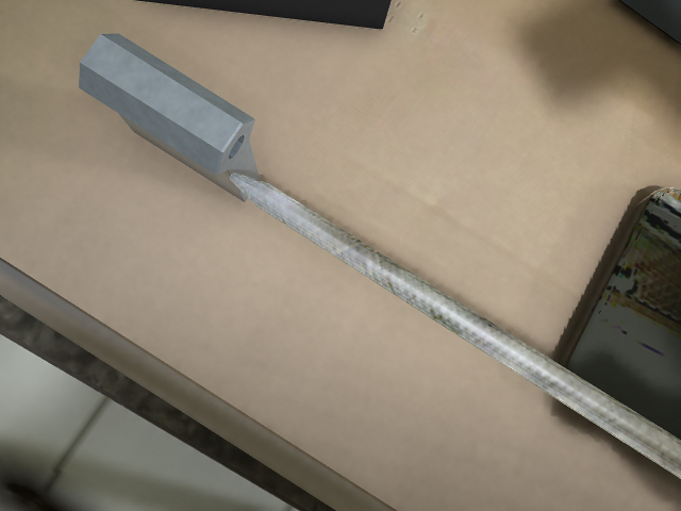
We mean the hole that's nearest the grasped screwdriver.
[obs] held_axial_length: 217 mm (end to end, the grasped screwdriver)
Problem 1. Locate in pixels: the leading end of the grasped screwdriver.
(232, 176)

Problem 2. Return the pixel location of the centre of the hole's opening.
(236, 147)

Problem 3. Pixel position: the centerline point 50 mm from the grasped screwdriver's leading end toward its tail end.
(419, 293)

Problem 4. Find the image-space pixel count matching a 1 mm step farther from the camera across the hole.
1.1

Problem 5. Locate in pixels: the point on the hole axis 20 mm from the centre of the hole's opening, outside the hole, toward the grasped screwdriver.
(312, 195)

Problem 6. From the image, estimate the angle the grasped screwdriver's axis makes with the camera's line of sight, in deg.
58°

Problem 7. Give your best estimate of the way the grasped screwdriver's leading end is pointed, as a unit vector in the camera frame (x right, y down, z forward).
[-0.78, -0.50, 0.38]

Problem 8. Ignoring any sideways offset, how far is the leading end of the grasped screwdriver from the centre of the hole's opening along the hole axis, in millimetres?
3.0 mm

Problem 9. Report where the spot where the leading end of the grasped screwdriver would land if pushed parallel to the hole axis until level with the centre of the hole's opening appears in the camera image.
(221, 169)

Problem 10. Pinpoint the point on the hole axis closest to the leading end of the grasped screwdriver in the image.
(247, 154)

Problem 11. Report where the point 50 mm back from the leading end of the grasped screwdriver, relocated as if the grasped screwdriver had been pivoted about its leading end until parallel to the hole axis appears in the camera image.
(425, 298)

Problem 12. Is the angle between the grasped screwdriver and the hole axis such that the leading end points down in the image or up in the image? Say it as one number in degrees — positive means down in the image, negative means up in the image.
1

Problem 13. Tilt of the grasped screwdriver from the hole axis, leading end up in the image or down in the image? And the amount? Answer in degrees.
down, 1°

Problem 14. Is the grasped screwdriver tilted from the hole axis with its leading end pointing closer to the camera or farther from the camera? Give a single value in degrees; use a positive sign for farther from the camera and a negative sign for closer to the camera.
19

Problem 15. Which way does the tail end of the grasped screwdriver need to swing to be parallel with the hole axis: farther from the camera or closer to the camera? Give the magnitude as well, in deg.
farther, 19°
